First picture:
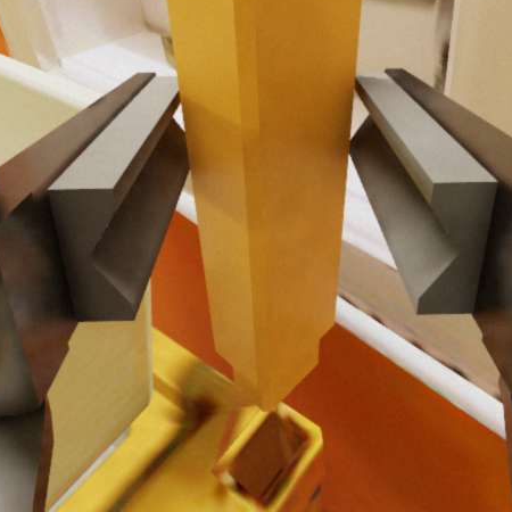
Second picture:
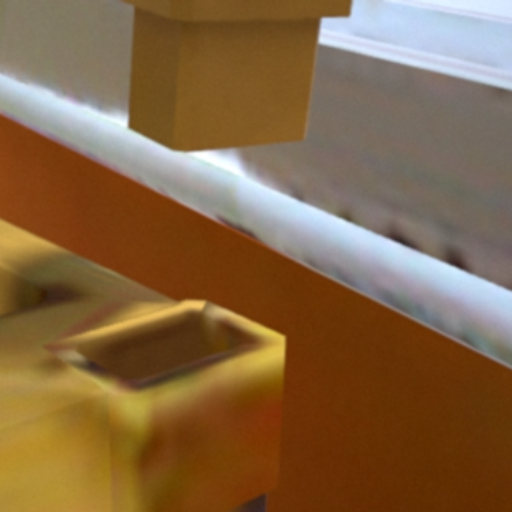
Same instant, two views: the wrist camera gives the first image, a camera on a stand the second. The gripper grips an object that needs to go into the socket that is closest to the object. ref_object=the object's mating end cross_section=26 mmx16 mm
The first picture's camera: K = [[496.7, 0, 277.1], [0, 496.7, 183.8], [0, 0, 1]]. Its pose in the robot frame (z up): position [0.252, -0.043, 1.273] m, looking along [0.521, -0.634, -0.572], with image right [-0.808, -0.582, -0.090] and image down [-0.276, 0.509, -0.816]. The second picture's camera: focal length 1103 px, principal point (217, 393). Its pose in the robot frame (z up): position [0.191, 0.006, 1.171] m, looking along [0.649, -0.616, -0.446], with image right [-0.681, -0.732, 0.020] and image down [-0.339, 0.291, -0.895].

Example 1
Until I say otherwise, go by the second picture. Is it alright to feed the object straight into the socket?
Not yet. Tilt the object's tail end 4.2° left, pivoting on its leading end. Turn it 5.3° counterclockwise, as seen from its tail end. Shift the object 8.4 mm left and 7.1 mm toward the camera. Then push it straight in.

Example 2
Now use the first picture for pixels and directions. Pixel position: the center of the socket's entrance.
(266, 451)

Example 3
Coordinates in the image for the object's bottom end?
(277, 371)

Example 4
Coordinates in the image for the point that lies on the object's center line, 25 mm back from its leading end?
(276, 321)

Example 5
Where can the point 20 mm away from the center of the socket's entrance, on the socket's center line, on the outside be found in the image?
(260, 421)

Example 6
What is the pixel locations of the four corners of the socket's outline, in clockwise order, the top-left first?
(271, 408), (309, 434), (261, 502), (222, 469)

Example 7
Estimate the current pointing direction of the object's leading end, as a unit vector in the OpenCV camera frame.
[0.01, 0.81, 0.59]

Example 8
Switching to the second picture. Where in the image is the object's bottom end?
(218, 132)

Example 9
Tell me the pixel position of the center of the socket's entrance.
(164, 343)

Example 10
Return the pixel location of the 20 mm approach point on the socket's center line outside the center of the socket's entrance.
(164, 229)

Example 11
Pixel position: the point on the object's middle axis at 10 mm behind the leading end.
(224, 69)

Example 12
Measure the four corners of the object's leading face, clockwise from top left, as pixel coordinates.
(122, 125), (252, 114), (312, 139), (177, 153)

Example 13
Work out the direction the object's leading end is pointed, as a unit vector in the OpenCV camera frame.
[-0.09, 0.88, 0.47]

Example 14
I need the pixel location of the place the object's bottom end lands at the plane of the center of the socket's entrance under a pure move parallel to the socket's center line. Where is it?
(214, 327)

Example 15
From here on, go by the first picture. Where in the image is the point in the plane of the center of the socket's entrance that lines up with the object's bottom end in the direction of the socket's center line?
(285, 426)
